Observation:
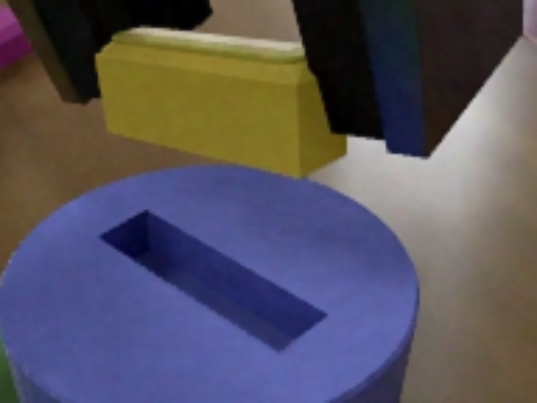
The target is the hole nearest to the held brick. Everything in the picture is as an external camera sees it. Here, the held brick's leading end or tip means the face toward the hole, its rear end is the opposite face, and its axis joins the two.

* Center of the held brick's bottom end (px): (216, 142)
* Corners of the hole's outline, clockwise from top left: (96, 237), (146, 209), (329, 315), (278, 352)
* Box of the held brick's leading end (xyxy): [107, 114, 346, 179]
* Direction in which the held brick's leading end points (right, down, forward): [0.11, 0.82, 0.56]
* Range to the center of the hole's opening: 10.4 cm
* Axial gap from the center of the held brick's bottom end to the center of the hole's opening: 15.6 mm
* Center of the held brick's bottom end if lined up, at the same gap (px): (201, 165)
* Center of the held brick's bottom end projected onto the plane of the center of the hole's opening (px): (219, 249)
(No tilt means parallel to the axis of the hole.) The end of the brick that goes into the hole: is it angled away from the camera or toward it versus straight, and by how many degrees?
Toward the camera, 11°
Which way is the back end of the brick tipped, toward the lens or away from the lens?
Away from the lens
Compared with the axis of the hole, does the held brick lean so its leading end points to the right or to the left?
Right
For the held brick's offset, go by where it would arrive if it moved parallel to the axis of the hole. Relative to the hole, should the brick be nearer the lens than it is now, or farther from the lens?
Nearer
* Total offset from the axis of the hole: 5.4 mm
